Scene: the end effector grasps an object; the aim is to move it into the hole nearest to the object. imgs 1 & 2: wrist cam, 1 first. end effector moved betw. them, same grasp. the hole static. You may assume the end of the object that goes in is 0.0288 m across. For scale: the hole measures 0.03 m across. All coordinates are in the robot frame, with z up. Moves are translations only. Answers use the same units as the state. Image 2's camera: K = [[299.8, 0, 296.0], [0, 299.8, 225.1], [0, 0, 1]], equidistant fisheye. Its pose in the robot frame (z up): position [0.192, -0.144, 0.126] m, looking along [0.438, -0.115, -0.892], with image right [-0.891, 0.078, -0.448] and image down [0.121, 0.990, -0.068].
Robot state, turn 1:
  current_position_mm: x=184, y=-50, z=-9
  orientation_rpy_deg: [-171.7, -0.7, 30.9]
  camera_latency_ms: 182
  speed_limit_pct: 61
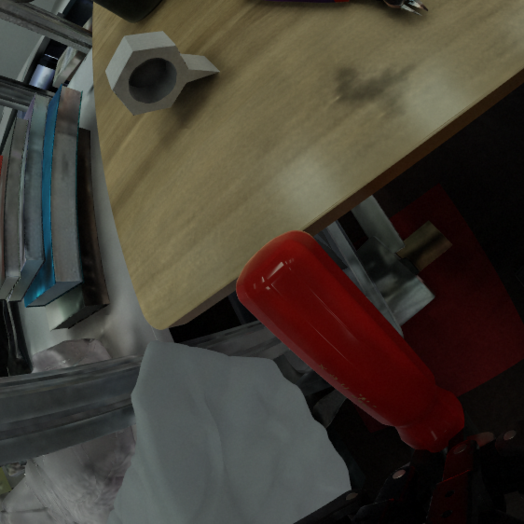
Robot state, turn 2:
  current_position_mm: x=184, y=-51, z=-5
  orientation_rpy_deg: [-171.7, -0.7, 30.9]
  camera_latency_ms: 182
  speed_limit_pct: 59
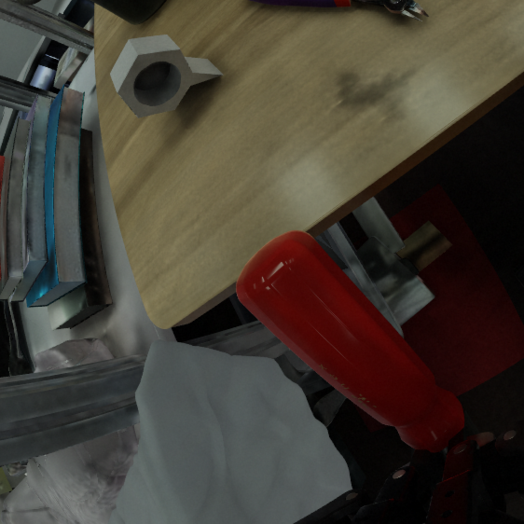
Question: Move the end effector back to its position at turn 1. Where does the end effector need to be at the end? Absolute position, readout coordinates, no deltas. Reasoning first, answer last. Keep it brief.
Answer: Now at x=184, y=-51, z=-5
Move by x=0, y=1, z=-4
x: 184 + 0 = 184
y: -51 + 1 = -50
z: -5 - 4 = -9
Final answer: x=184, y=-50, z=-9
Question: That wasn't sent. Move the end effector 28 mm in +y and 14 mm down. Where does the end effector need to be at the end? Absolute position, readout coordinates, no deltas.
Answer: x=184, y=-23, z=-19
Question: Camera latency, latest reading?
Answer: 182 ms
